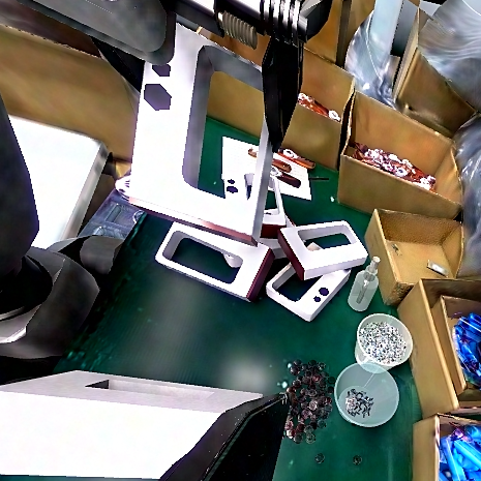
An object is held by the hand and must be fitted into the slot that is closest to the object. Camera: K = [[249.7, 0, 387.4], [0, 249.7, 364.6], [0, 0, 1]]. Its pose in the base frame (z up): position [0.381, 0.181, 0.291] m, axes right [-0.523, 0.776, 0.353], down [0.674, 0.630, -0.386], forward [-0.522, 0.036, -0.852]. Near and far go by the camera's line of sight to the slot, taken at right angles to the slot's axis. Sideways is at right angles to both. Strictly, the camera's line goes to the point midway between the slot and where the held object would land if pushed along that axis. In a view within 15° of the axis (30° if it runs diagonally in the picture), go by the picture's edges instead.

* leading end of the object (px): (200, 227)
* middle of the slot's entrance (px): (156, 389)
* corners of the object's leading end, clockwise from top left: (128, 202), (250, 241), (257, 247), (149, 214)
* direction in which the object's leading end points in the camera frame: [-0.25, 0.96, 0.15]
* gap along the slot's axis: 119 mm
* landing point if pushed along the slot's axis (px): (176, 398)

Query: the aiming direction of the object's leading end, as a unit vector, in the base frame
[0.70, 0.42, -0.59]

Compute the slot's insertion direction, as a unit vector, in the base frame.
[0.72, 0.45, -0.54]

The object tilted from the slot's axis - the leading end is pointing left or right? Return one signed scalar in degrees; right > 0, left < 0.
0

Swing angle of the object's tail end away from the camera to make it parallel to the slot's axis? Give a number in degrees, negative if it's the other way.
+4

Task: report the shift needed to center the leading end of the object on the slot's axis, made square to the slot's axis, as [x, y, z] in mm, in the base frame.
[3.5, -20.3, -12.4]

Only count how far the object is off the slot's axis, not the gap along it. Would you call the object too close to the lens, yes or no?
Yes

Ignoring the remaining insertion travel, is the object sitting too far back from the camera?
No.

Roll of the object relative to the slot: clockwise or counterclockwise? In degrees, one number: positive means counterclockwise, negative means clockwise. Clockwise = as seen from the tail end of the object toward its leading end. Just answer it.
0

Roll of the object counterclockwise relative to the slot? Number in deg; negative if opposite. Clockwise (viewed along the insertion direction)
0
